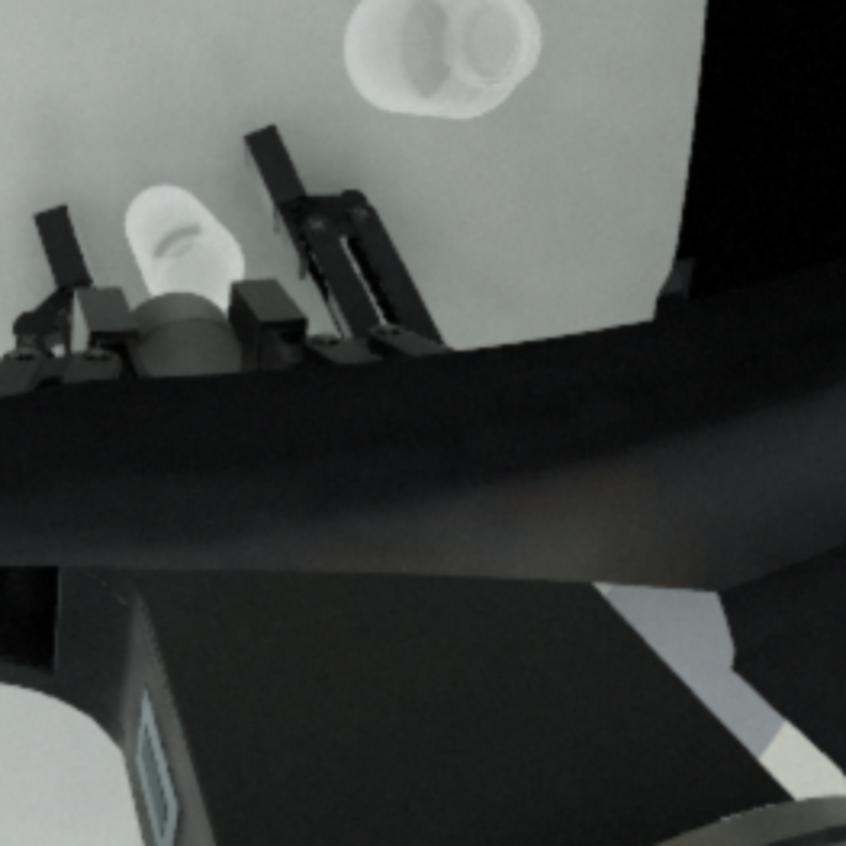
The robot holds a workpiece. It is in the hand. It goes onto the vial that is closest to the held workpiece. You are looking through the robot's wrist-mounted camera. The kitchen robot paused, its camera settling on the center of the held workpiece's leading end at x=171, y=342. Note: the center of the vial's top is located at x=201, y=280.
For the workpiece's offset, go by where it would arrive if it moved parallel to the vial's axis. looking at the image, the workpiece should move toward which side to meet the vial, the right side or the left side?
the right side
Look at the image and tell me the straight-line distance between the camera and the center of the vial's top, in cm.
24.5 cm
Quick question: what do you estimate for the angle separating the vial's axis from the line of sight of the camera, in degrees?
13
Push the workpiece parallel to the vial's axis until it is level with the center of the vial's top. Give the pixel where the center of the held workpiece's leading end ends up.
x=158, y=310
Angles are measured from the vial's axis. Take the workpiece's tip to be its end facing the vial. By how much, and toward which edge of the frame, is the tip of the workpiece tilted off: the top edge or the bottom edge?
13° toward the top edge
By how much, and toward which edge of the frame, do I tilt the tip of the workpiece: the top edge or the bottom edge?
13° toward the bottom edge
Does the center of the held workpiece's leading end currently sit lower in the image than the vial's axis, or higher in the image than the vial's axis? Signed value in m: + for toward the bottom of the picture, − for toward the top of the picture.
0.006
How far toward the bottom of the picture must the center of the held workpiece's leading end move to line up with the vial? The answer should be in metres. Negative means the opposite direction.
-0.006
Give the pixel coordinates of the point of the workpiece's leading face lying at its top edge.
x=174, y=289
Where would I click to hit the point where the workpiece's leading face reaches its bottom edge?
x=167, y=393
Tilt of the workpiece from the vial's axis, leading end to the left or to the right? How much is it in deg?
6° left
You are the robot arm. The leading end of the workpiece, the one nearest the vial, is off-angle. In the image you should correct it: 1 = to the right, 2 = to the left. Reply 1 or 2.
1
